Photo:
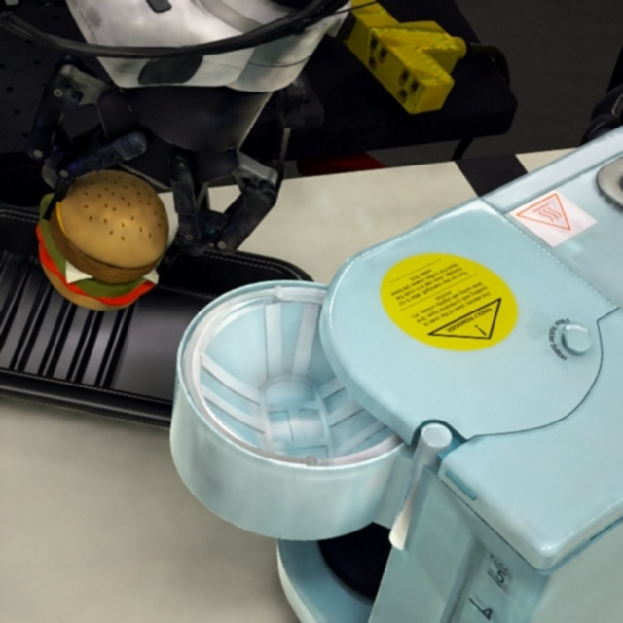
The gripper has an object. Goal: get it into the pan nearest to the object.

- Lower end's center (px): [91, 264]
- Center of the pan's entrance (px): [118, 310]
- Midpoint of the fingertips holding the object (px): [103, 243]
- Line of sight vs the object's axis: 41°
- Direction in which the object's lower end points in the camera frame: [-0.42, 0.55, 0.72]
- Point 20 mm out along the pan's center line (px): [119, 286]
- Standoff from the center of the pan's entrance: 18.5 mm
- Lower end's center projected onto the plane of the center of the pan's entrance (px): [89, 286]
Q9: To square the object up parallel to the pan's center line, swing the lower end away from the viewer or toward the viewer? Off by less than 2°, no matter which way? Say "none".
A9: Toward
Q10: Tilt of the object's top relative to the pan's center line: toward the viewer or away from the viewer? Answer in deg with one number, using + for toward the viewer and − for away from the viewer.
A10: 8
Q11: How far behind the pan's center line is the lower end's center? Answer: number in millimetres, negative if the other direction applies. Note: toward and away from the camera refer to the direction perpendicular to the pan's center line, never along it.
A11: 18.8
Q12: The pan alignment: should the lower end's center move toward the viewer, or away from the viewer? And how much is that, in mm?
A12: 18.8 mm toward
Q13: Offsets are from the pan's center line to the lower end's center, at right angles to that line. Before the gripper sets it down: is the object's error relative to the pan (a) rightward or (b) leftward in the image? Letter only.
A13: b
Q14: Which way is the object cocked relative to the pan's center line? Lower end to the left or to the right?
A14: Left
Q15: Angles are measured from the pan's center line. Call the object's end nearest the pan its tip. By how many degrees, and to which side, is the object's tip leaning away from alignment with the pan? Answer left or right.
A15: 17 degrees, left
